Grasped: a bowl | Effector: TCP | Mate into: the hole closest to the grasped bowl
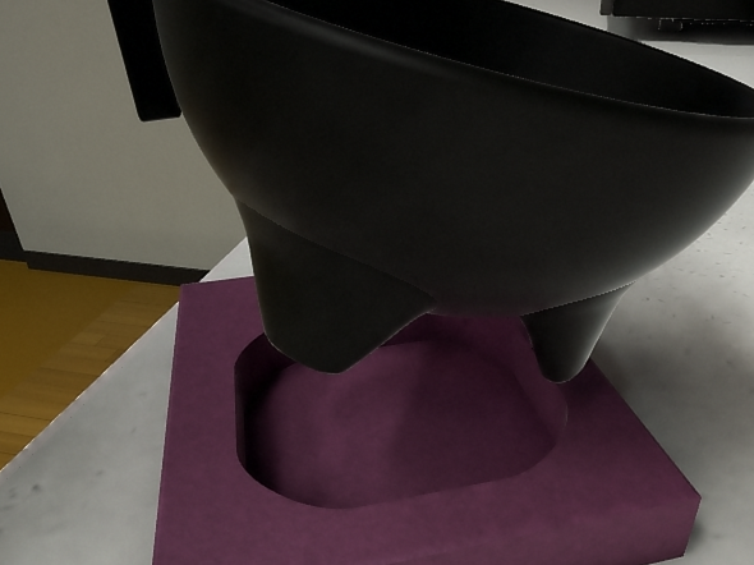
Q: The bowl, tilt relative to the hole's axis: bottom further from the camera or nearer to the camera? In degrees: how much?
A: nearer, 1°

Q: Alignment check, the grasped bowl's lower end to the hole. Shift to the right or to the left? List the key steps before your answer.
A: Bottom at (410, 290), hole at (393, 381)
Gap along the axis ≈ 28.7 mm
Pushed straight in, it lands at (413, 383)
Its miss has a component of 19.6 px to the right
Scale that way ≈ 3.71 px/mm
Offset = 19.6 / 3.71 = 5.3 mm
So: left

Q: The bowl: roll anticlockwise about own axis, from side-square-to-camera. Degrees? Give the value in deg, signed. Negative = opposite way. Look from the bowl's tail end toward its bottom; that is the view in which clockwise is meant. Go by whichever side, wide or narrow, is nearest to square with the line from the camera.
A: 20

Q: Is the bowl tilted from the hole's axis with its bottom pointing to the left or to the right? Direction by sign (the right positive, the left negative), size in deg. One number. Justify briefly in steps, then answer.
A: Bottom at (410, 290)
50 mm back along its center line: (463, 83)
If it were straight, that would be at (406, 78)
The difference has a component of 58.0 px to the right
At about 4.84 px/mm, that's 58.0 / 4.84 = 12.0 mm
Its tail end leans asin(12.0 / 50) = 14° that way, so its bottom points to the left
So: -14
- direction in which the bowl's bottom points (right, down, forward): [-0.23, 0.83, 0.51]
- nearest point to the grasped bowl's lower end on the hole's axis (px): (389, 288)
